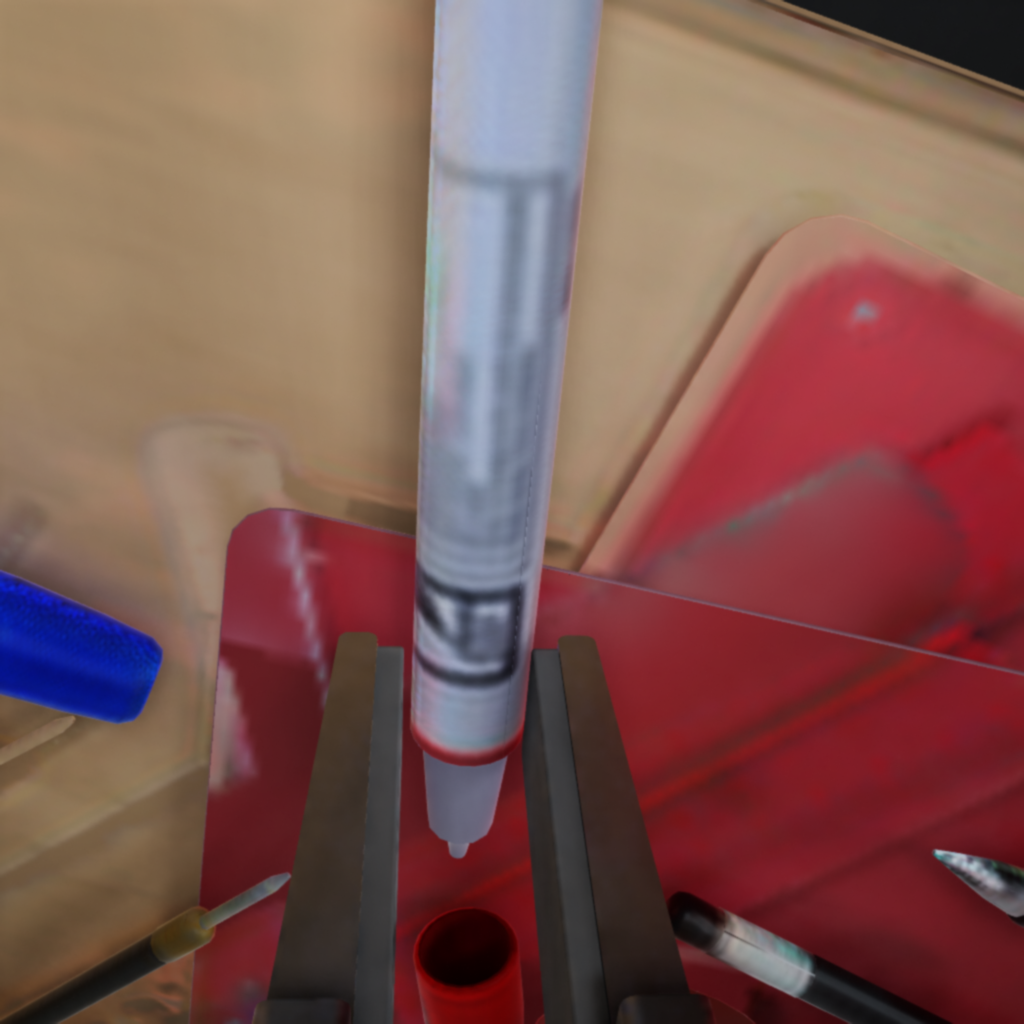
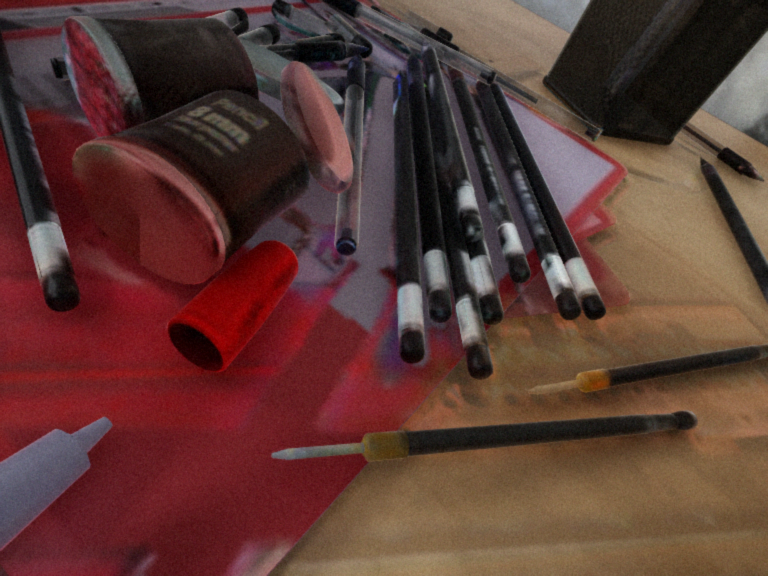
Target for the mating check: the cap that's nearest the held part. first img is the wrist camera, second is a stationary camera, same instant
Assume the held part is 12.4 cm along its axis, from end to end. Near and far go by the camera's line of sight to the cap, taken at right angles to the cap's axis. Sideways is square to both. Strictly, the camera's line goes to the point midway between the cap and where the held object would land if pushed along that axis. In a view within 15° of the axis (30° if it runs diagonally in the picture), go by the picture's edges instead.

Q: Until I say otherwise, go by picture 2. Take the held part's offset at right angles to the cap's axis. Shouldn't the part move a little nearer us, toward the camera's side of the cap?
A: No
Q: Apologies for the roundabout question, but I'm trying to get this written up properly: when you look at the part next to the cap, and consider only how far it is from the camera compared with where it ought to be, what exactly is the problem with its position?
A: It's too close to the camera
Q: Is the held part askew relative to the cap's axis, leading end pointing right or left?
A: right
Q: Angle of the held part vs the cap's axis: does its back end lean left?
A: yes
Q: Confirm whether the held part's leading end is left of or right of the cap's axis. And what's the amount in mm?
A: left, 2 mm
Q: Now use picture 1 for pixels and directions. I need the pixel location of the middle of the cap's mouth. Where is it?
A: (465, 946)
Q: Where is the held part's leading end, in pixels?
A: (457, 851)
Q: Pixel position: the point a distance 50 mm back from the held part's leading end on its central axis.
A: (483, 563)
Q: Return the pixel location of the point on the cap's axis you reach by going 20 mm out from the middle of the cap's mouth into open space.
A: (454, 851)
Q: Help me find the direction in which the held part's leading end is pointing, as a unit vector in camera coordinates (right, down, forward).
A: [-0.09, 0.83, 0.55]
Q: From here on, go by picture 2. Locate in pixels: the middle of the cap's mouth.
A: (195, 347)
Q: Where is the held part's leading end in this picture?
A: (108, 421)
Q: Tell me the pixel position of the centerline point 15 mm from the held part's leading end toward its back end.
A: (24, 484)
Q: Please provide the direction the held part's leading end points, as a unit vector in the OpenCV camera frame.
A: [0.50, -0.48, 0.72]
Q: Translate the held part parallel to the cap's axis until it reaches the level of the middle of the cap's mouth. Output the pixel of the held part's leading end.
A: (191, 337)
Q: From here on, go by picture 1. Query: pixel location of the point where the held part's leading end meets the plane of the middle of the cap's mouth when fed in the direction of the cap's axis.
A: (470, 963)
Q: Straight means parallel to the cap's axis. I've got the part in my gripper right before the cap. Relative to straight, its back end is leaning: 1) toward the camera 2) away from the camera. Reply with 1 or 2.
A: 1
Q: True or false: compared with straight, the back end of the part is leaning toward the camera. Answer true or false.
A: true
